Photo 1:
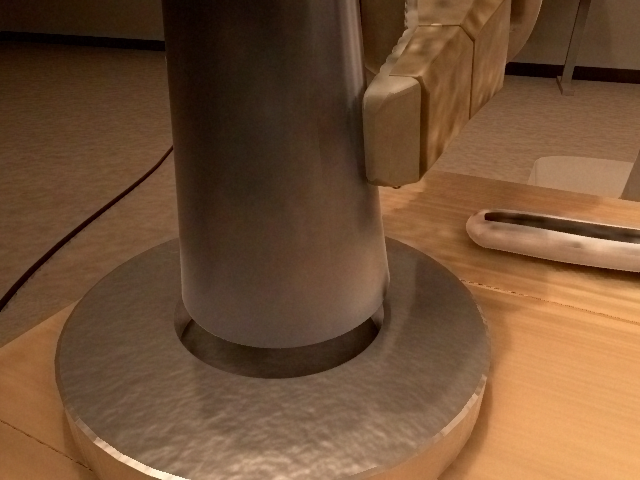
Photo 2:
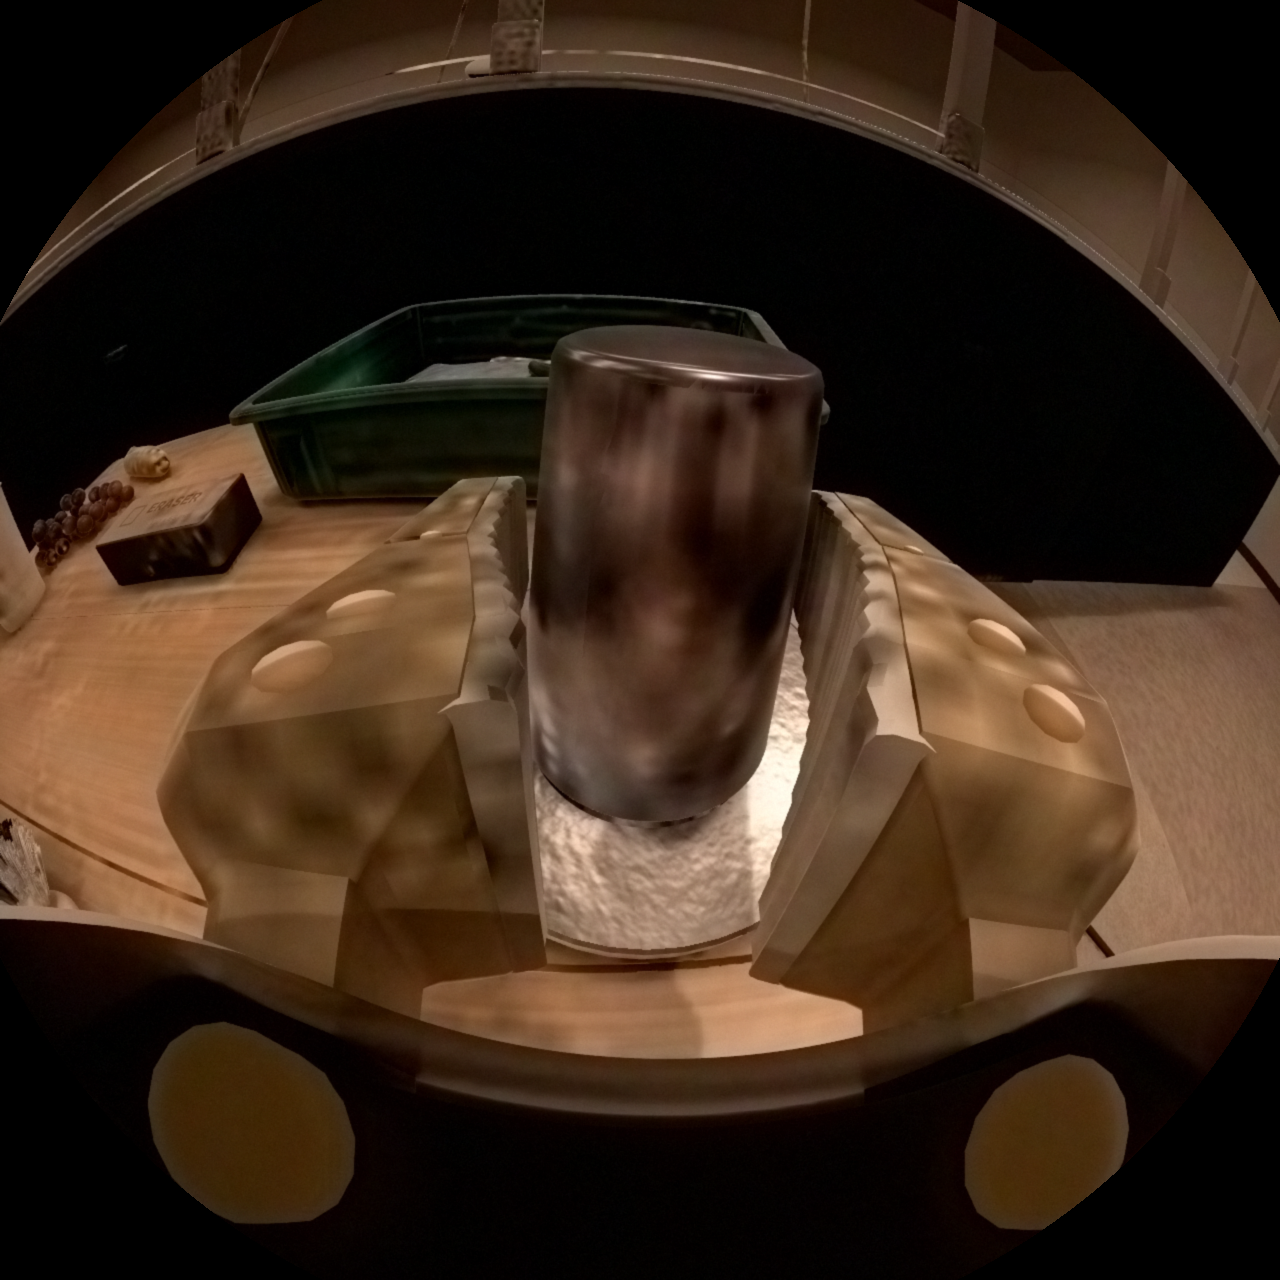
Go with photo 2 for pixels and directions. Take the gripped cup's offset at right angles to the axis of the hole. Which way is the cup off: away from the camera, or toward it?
toward
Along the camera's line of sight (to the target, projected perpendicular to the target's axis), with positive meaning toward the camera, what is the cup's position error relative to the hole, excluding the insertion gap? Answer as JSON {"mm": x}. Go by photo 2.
{"mm": 4}
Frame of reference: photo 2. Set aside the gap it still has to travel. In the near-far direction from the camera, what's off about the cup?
It's too near the camera.
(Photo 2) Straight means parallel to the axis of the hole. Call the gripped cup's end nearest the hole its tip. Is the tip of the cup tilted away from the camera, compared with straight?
No
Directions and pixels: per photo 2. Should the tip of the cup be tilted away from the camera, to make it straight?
Yes
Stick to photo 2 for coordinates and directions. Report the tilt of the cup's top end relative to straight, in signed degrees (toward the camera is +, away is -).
-5°
